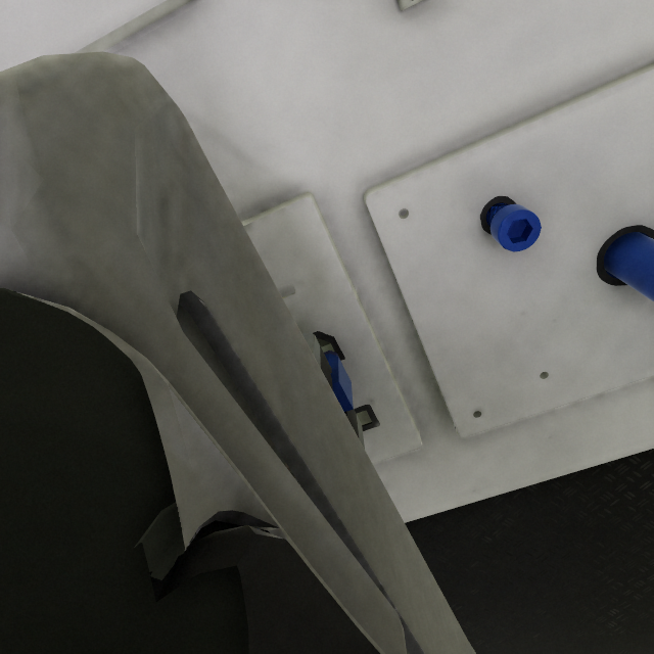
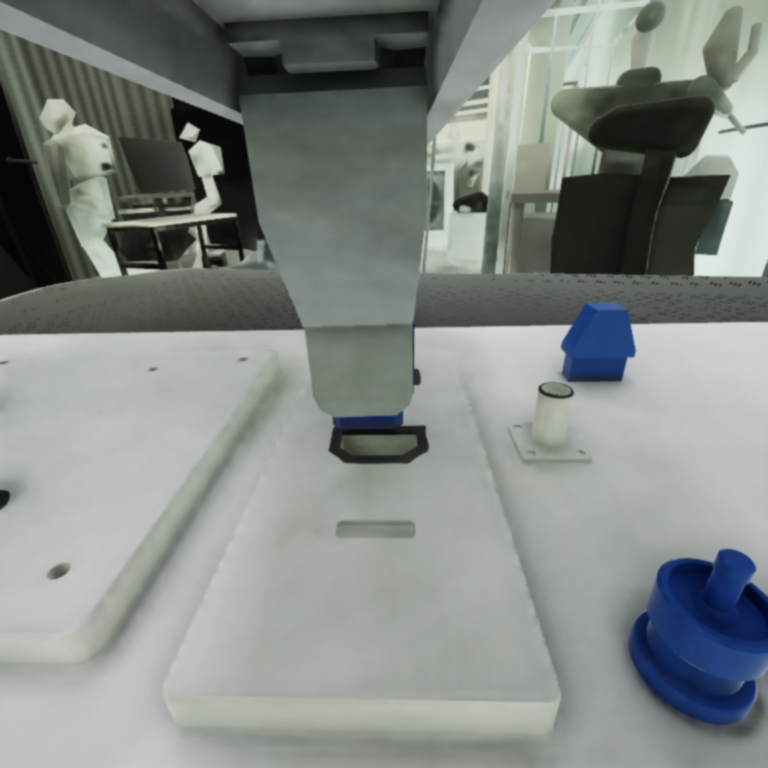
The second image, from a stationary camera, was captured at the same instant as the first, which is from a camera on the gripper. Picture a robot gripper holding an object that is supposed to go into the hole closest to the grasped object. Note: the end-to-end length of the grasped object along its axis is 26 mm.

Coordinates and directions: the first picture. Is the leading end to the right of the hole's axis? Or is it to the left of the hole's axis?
Right

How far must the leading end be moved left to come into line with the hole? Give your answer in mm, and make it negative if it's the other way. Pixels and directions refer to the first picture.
+3.6

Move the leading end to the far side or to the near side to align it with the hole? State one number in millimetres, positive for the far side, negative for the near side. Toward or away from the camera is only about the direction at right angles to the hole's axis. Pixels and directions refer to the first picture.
-1.8

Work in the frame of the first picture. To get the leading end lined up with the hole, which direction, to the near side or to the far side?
Near side

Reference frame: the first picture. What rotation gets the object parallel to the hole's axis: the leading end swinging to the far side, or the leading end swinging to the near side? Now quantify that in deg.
0°

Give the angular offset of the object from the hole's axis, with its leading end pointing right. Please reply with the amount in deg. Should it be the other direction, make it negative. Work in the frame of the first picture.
0
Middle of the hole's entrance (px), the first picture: (309,354)
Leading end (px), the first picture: (318,364)
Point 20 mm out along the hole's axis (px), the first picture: (307,383)
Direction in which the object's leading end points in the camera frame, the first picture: [0.01, -0.46, 0.89]
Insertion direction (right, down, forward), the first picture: [0.00, -0.46, 0.89]
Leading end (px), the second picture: (368,420)
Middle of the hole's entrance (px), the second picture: (378,443)
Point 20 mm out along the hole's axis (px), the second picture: (375,366)
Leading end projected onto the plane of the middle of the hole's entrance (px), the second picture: (369,435)
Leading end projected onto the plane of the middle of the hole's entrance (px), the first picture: (318,358)

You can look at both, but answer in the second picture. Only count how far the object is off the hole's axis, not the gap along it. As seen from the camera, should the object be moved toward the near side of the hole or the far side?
near

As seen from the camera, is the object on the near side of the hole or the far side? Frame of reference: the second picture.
far

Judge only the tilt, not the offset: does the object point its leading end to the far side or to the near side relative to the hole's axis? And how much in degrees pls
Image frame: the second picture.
0°
